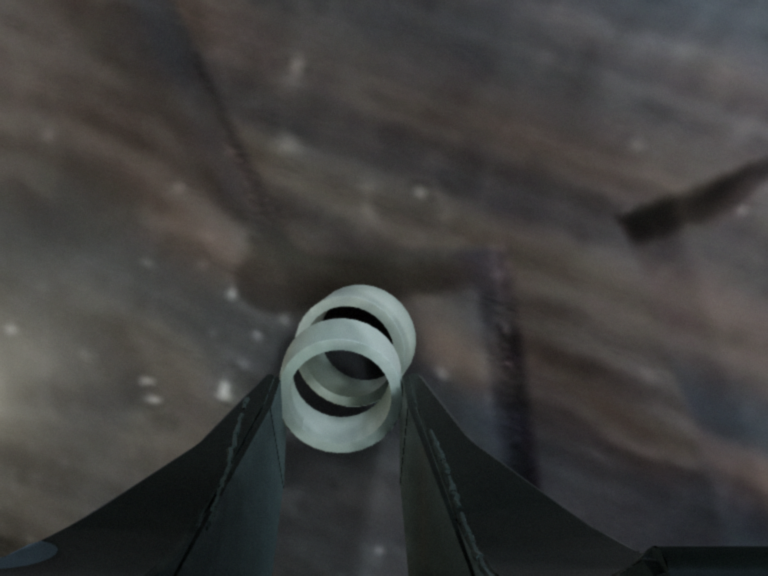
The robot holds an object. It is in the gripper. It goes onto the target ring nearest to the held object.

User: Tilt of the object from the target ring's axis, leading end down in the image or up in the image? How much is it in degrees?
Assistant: 7° up

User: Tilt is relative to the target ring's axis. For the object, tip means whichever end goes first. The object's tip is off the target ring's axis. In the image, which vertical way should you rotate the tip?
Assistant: Down

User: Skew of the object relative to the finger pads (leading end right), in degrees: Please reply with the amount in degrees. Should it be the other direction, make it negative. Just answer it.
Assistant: 0

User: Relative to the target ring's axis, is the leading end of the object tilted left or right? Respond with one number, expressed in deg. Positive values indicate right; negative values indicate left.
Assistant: -14

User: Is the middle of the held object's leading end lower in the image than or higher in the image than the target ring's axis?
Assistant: Lower

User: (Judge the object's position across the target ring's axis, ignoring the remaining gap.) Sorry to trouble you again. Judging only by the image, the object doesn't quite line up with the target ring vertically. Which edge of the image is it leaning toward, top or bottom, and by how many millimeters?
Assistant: Bottom, 2.5 mm

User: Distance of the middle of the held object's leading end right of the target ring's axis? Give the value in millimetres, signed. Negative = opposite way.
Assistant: 0.1
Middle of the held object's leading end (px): (341, 373)
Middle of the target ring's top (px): (348, 352)
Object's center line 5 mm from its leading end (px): (340, 385)
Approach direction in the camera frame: [0.22, -0.19, 0.96]
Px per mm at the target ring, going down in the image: 5.3
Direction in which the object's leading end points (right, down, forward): [-0.02, -0.32, 0.95]
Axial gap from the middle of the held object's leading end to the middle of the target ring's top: 5.1 mm
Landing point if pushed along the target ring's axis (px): (349, 365)
